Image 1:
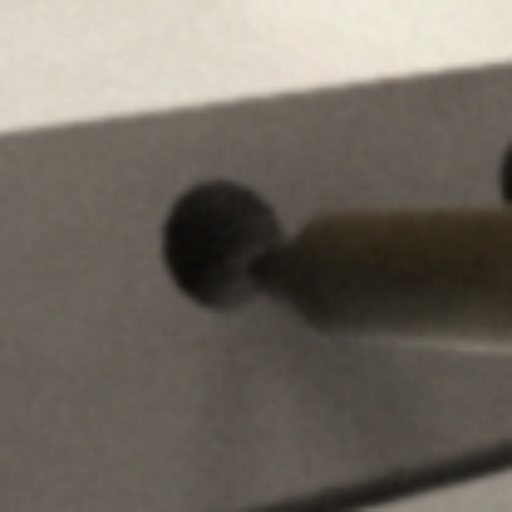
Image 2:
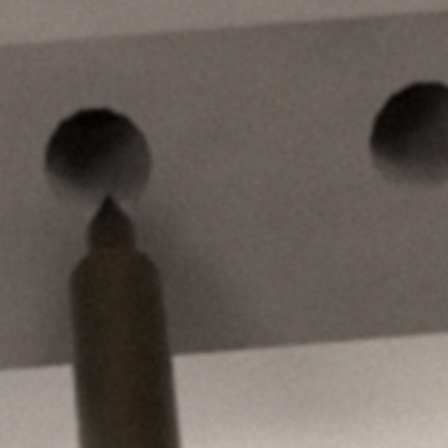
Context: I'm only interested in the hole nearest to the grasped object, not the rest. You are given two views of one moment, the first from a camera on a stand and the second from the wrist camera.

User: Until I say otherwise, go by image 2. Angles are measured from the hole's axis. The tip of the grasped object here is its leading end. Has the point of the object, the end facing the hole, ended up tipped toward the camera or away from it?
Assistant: Toward the camera
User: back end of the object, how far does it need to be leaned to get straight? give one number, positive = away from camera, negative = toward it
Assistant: -10°
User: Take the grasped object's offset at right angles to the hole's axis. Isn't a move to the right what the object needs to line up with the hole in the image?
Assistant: No
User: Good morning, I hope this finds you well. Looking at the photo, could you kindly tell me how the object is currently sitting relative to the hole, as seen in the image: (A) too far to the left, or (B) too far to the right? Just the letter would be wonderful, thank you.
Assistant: B
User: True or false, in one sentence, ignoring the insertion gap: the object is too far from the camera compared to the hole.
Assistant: True, it is too far from the camera.
